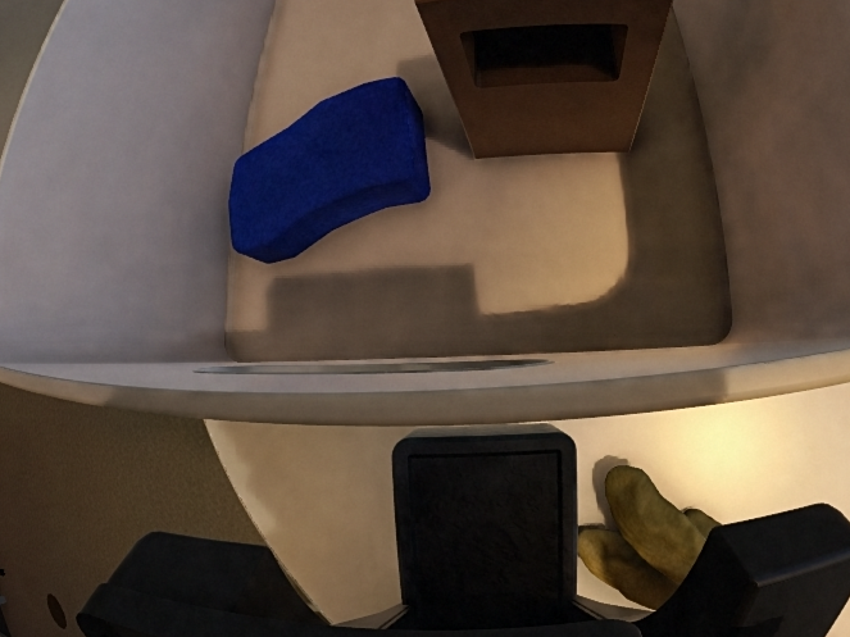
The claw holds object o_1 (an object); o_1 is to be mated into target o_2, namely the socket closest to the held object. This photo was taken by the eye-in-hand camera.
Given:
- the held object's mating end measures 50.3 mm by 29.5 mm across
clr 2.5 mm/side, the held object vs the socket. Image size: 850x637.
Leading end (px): (483, 429)
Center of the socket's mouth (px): (545, 56)
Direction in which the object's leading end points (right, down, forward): [-0.04, -0.99, 0.10]
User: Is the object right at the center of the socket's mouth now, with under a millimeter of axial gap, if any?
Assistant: No
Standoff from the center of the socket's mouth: 125.0 mm
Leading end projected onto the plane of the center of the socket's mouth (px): (477, 62)
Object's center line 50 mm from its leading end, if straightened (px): (487, 585)
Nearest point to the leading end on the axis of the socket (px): (566, 428)
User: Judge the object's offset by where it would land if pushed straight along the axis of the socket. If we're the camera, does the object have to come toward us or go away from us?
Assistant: toward us
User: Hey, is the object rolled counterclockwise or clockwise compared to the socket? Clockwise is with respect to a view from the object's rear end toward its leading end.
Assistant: Clockwise
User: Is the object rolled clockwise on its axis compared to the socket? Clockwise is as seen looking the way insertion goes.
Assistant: Yes
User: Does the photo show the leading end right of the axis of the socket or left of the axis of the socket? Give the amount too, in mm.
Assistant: Left, 24.2 mm
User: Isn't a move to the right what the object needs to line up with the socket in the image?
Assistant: Yes
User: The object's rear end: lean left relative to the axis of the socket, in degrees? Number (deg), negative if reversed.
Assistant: -0.9
